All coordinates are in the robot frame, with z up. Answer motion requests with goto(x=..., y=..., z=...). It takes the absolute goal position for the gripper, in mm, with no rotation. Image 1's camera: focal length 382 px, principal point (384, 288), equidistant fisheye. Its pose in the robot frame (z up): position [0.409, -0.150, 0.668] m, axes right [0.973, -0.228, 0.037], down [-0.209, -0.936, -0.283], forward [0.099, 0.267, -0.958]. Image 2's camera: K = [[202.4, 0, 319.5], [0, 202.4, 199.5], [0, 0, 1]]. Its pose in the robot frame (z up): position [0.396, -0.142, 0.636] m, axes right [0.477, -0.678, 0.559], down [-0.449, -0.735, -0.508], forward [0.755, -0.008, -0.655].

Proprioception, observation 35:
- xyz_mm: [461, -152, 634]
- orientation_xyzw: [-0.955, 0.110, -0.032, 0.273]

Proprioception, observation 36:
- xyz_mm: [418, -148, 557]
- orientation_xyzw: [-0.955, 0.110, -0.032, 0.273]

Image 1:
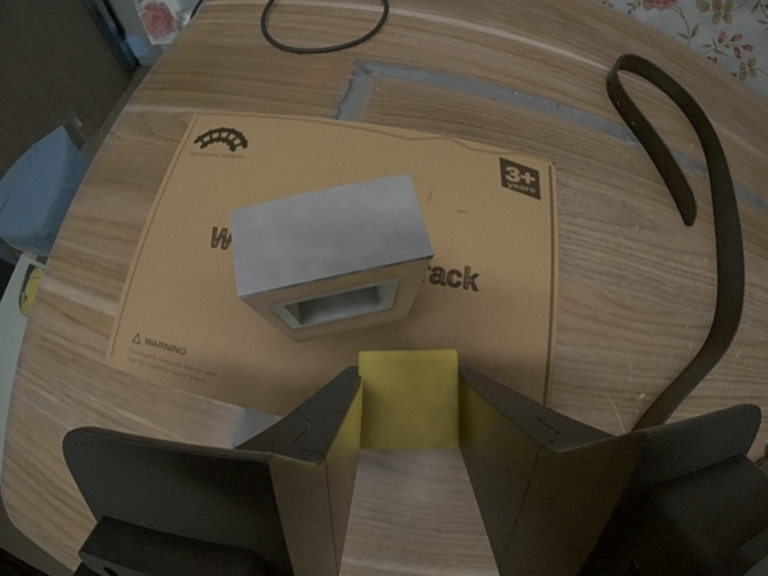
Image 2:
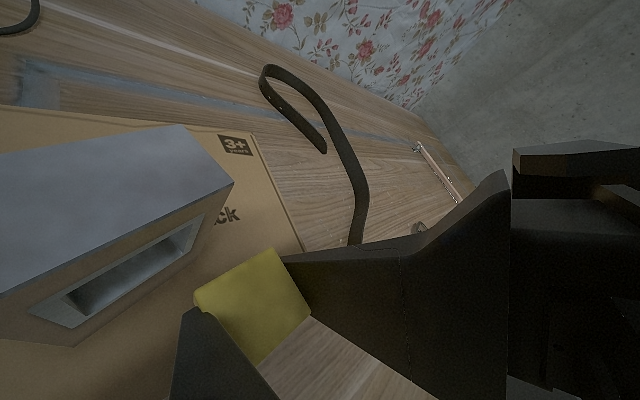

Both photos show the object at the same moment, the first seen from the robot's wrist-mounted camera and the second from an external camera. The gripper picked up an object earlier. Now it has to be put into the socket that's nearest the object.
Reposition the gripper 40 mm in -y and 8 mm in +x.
goto(x=426, y=-188, z=557)

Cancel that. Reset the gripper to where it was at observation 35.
goto(x=461, y=-152, z=634)

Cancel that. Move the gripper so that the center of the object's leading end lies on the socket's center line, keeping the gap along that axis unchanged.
goto(x=401, y=-148, z=557)
